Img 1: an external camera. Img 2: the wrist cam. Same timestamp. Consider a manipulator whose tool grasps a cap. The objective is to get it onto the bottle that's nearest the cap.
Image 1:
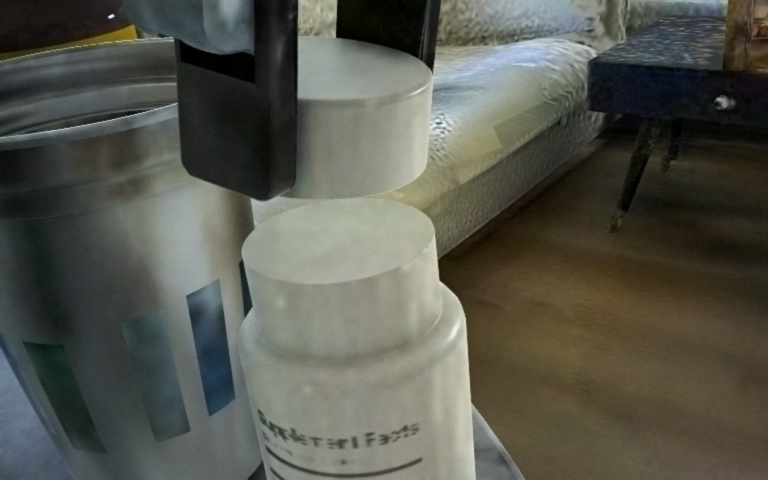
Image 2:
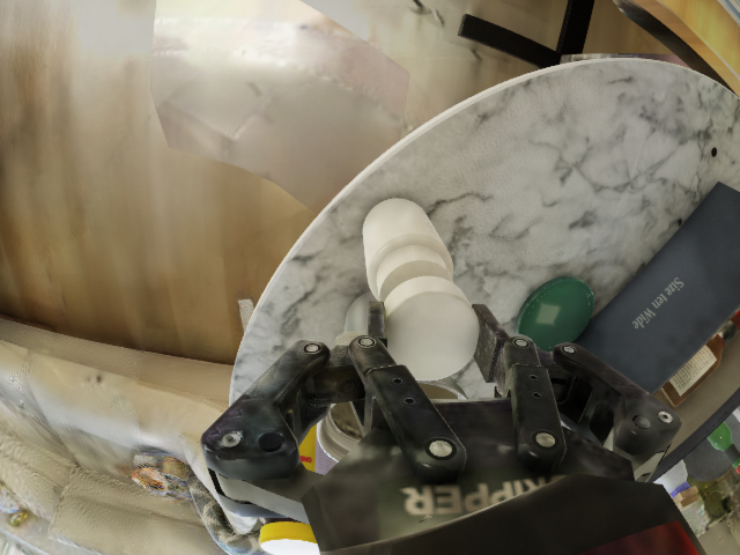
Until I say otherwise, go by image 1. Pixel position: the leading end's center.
(314, 153)

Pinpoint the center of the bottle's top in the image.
(337, 235)

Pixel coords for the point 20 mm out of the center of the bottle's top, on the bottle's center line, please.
(325, 147)

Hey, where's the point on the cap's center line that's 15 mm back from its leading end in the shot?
(315, 82)

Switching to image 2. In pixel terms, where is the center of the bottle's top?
(418, 295)

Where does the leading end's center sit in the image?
(425, 320)

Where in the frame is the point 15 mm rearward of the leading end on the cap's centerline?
(430, 335)

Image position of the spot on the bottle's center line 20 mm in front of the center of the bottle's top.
(424, 317)

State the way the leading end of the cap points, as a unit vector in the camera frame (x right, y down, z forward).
[-0.01, -0.35, 0.94]

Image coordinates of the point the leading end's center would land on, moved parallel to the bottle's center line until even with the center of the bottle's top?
(419, 299)

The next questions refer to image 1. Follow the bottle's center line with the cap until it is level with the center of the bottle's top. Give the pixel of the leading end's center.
(326, 235)

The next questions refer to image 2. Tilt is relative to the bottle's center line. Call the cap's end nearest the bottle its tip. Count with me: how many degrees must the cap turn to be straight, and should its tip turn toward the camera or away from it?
9.0 degrees, toward the camera.

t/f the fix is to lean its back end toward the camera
false

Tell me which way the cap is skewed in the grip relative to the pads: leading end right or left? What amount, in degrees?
Left, 0.4 deg
